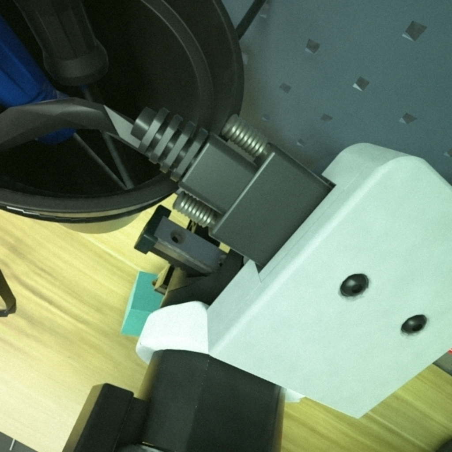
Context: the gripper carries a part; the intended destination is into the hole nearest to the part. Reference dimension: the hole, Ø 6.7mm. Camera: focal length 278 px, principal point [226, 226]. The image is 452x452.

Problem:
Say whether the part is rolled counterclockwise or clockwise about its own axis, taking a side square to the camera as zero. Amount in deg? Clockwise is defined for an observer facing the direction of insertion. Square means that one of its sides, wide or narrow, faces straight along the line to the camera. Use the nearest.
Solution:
Unclear from this view: somewhere between 3° clockwise and 42° counterclockwise. I'd look again from closer, or from another side.
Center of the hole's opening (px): [155, 283]
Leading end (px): [156, 280]
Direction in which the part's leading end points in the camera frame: [-0.58, 0.51, 0.64]
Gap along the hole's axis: 4.0 mm
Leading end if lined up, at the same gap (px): [156, 281]
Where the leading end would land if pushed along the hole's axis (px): [155, 282]
